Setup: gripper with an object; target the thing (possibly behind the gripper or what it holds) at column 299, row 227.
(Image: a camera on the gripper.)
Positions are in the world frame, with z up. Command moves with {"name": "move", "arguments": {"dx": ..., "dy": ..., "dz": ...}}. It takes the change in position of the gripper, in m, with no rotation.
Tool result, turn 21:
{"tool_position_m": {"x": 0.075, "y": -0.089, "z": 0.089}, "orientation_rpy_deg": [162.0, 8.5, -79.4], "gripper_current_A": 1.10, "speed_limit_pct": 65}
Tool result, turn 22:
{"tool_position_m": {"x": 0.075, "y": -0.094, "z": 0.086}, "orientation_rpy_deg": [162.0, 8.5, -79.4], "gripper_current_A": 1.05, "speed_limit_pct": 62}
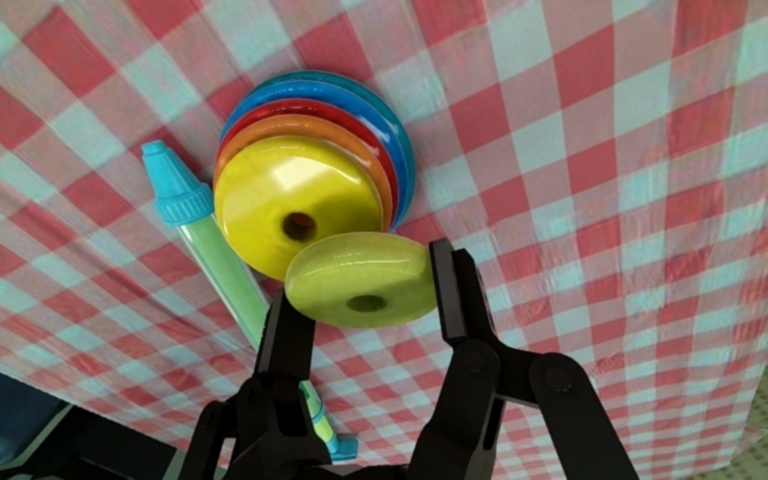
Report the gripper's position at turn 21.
{"x": 0.075, "y": -0.089, "z": 0.089}

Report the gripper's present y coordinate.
-0.094
